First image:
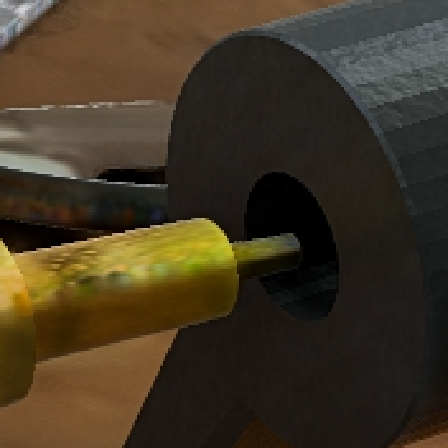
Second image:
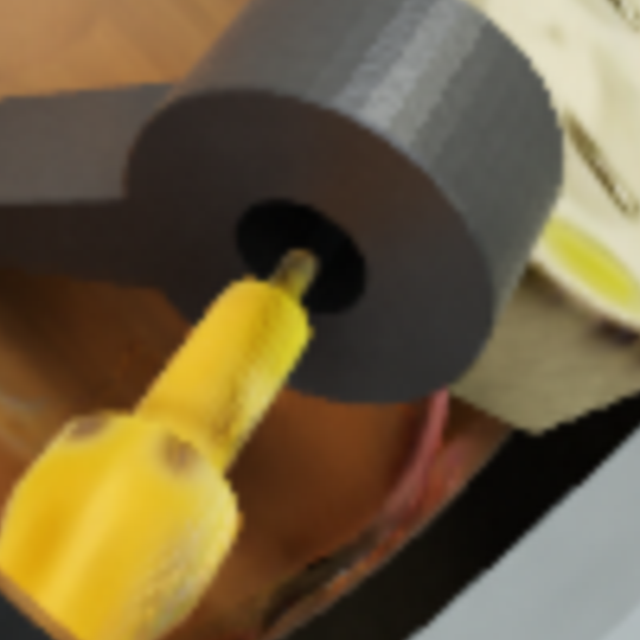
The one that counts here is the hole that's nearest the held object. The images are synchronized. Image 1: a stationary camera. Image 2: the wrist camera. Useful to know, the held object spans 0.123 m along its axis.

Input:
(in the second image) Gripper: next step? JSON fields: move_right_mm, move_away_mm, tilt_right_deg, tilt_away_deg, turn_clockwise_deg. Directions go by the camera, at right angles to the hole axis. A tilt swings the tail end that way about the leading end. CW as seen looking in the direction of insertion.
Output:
{"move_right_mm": -0.5, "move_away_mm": -0.1, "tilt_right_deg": 0, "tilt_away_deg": 4, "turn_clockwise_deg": 0}
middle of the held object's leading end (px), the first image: (291, 251)
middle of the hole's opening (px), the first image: (291, 248)
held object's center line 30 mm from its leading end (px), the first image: (64, 299)
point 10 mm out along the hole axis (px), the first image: (218, 271)
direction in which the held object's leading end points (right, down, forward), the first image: [0.79, -0.19, 0.58]
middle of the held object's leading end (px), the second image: (301, 262)
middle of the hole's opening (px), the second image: (300, 258)
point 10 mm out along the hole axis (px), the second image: (264, 312)
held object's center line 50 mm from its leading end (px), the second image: (105, 557)
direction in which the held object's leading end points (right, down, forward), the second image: [0.46, -0.58, 0.67]
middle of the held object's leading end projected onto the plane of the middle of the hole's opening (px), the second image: (303, 261)
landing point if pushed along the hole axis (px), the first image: (294, 250)
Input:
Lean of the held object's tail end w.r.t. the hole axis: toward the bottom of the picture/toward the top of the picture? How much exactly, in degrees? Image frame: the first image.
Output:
up, 4°
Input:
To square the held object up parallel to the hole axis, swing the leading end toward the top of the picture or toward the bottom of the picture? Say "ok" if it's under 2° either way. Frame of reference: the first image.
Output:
up
